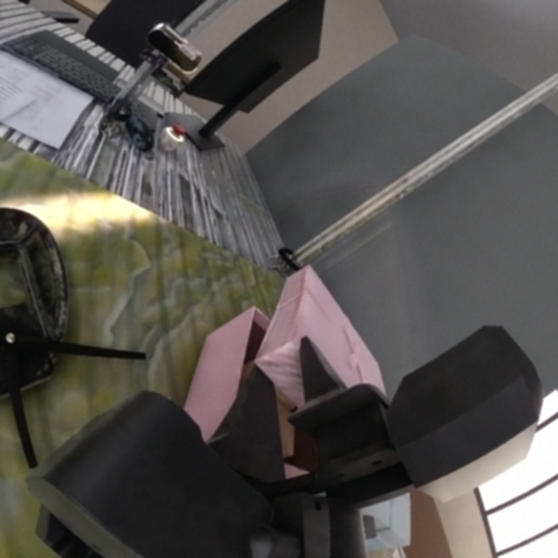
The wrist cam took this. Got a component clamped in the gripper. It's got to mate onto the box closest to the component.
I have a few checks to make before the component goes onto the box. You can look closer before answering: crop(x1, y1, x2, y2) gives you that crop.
crop(120, 248, 430, 558)
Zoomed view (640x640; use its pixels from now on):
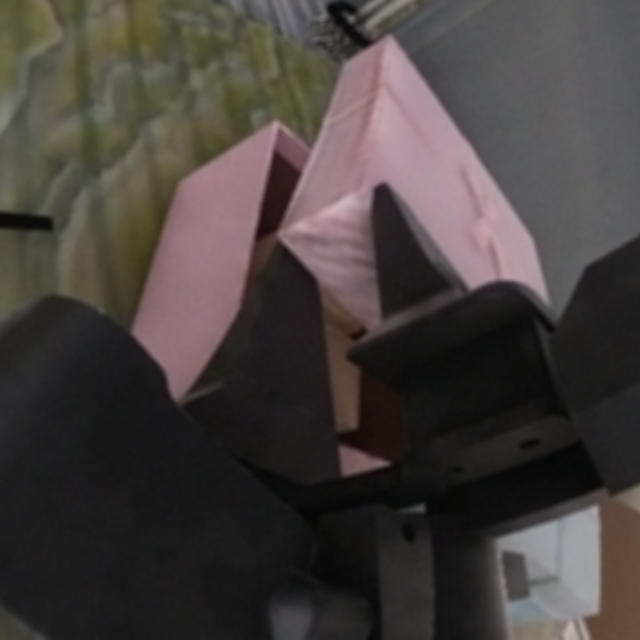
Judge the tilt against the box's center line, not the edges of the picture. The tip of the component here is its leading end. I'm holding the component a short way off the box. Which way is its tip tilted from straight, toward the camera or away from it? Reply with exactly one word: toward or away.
toward
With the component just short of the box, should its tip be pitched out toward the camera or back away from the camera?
Back away from the camera
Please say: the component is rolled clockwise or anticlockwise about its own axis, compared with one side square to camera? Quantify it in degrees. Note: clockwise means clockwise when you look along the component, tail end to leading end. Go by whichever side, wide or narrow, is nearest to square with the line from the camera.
33° anticlockwise
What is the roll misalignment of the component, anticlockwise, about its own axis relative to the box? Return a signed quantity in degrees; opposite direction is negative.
-14
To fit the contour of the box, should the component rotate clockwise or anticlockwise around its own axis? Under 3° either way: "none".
Anticlockwise
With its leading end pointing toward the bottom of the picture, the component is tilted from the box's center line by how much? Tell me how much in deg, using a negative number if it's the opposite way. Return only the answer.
+1
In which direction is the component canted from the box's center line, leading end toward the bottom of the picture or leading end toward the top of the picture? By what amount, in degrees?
1° down
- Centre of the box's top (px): [365, 309]
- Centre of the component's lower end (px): [425, 255]
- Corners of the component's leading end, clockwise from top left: [343, 62], [492, 261], [519, 480], [275, 235]
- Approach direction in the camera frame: [-0.76, 0.53, 0.38]
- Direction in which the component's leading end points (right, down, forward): [-0.79, 0.53, 0.30]
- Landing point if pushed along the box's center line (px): [354, 287]
